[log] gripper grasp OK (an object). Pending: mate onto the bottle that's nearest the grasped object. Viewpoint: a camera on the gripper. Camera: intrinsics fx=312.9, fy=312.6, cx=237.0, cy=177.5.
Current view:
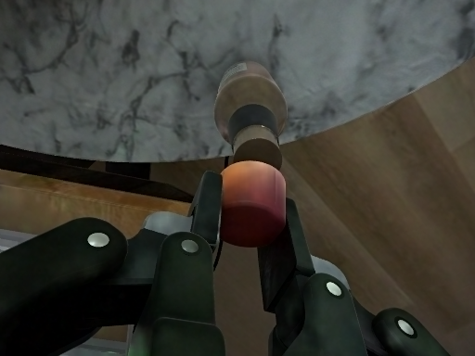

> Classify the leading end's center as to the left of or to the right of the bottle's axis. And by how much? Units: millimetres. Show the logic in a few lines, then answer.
Leading end at (251, 185), bottle at (257, 161)
Gap along the axis ≈ 22.4 mm
Pushed straight on, it lands at (249, 161)
Its miss has a component of 8.6 px left
Scale that way ≈ 2.32 px/mm
Offset = 8.6 / 2.32 = 3.7 mm
So: 3.7 mm left

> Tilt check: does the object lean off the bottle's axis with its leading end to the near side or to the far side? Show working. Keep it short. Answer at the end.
If it were straight, the object would be seen about 28° from end-on
It's seen about 47° from end-on
Its tail end leans 47 - 28 = 19° to the far side, so its leading end points to the near side
So: Near side

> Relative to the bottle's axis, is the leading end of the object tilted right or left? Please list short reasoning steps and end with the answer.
Leading end at (251, 185)
10 mm back along its center line: (249, 206)
If it were straight, that would be at (252, 199)
The difference has a component of 4.0 px left
At about 2.92 px/mm, that's 4.0 / 2.92 = 1.4 mm
Its tail end leans asin(1.4 / 10) = 8° that way, so its leading end points right
So: Right

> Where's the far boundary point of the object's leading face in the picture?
(255, 207)

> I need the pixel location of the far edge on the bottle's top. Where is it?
(260, 183)

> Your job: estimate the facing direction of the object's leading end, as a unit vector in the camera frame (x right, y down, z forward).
[0.09, -0.71, 0.70]

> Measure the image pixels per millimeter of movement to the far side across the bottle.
2.1

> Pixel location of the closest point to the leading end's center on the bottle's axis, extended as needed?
(261, 185)
